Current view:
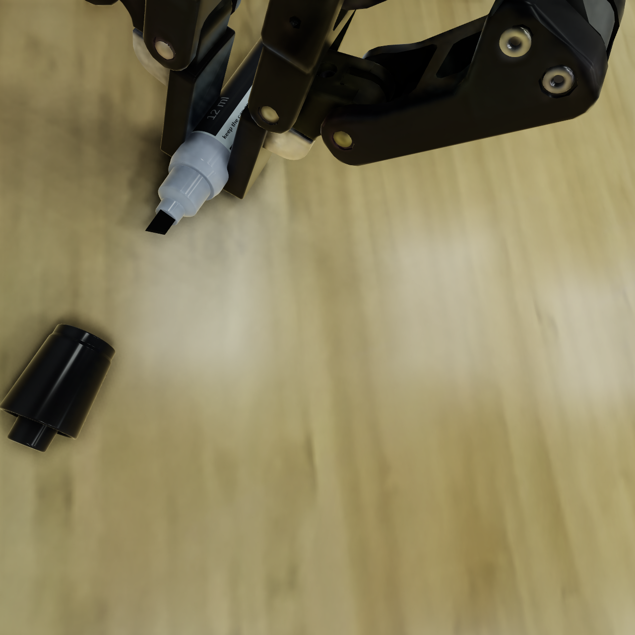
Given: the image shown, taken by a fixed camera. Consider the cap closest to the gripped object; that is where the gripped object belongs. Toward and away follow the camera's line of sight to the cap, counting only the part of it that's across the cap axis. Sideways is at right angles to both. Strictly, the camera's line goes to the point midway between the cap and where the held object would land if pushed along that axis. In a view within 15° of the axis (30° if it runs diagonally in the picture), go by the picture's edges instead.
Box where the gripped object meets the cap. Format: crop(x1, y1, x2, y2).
crop(0, 120, 290, 410)
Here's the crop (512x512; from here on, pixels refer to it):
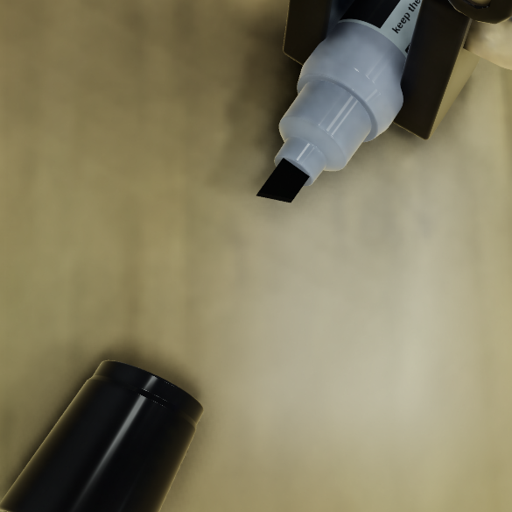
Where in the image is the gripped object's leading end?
(265, 199)
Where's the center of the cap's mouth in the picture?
(154, 386)
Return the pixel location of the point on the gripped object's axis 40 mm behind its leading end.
(388, 28)
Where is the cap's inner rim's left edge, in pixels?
(109, 365)
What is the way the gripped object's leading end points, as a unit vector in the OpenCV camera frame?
[-0.39, 0.81, -0.44]
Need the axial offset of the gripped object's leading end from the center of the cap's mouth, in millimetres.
32.6 mm
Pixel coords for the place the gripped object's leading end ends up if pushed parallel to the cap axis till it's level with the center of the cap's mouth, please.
(159, 385)
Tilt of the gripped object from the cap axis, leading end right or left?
left
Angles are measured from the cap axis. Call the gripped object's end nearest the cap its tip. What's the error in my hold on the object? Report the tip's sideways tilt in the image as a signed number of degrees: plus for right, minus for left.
-5°
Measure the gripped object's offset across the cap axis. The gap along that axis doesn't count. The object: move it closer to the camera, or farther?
Farther
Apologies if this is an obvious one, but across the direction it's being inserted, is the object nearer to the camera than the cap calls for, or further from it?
nearer
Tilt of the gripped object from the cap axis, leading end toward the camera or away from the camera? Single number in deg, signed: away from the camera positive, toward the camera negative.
-1
